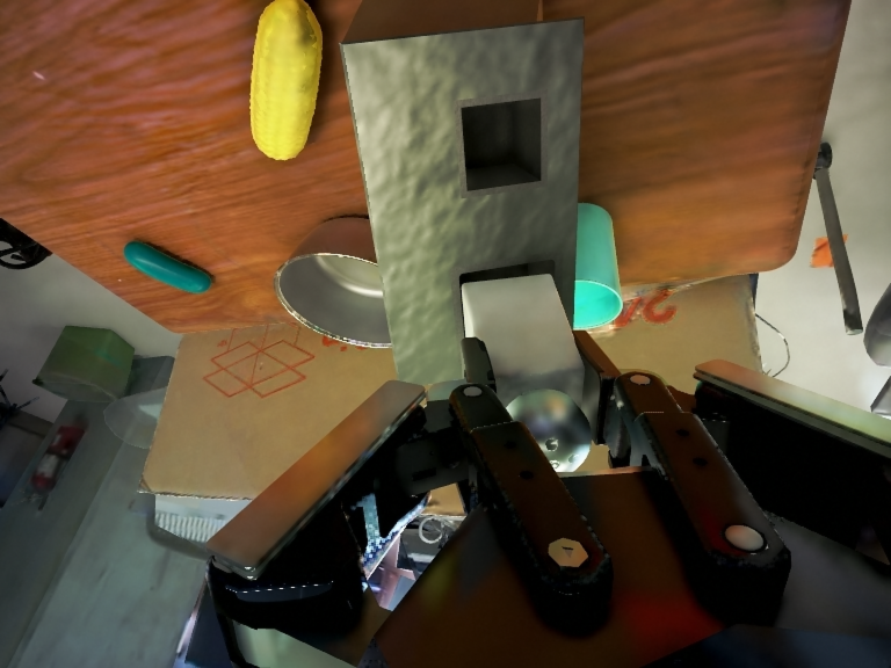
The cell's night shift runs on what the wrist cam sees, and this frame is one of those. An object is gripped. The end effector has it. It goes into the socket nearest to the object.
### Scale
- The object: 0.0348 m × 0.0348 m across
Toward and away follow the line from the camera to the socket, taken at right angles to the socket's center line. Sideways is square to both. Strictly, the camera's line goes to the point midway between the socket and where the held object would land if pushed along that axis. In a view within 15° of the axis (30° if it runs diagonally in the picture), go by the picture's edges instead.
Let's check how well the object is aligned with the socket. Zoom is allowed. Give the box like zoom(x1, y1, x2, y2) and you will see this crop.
zoom(380, 200, 700, 520)
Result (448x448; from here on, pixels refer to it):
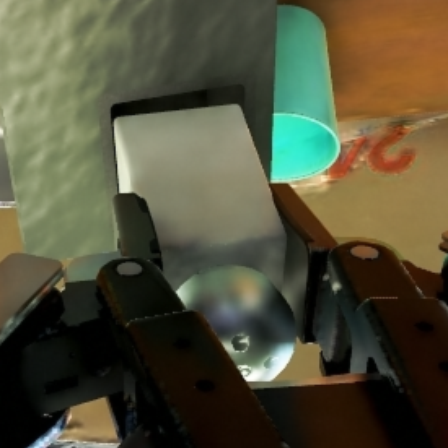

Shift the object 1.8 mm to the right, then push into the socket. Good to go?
No. Swing the object's rear end 8° to the right, pivoting on its leading end. Then make that move, and guide it straight in.

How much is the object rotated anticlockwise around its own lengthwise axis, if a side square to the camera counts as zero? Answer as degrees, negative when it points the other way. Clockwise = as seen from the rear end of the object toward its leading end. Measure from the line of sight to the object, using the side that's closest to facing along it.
-13

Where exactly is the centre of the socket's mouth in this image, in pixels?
x=180, y=155

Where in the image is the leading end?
x=178, y=163

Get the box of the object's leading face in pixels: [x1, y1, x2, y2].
[112, 102, 240, 220]

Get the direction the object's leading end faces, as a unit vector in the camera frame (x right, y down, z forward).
[-0.05, -0.53, 0.84]

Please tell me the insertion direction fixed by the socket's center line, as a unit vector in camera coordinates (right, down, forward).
[-0.17, -0.47, 0.86]

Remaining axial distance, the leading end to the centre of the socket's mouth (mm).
3.2 mm

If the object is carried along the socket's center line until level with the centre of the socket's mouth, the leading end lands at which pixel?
x=175, y=158

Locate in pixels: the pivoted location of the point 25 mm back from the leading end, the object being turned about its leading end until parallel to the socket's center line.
x=205, y=207

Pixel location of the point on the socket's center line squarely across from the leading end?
x=183, y=160
